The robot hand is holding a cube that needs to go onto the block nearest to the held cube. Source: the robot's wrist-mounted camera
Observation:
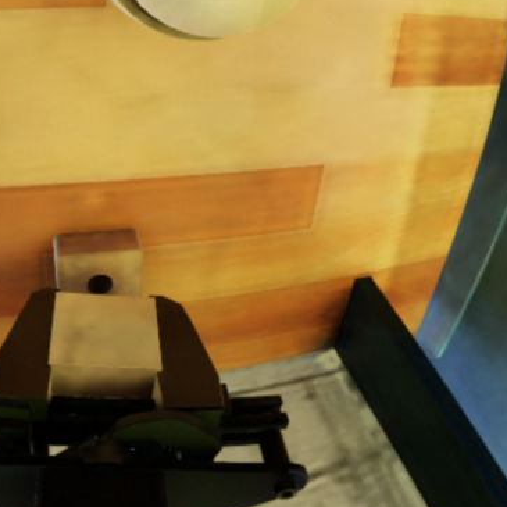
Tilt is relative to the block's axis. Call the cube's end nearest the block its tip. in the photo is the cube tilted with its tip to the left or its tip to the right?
right

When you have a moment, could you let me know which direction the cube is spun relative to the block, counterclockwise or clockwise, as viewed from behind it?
Clockwise

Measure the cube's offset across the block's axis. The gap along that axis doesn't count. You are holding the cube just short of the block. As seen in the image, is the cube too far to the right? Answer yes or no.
No

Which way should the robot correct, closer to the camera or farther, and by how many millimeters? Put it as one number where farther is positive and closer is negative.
+3 mm
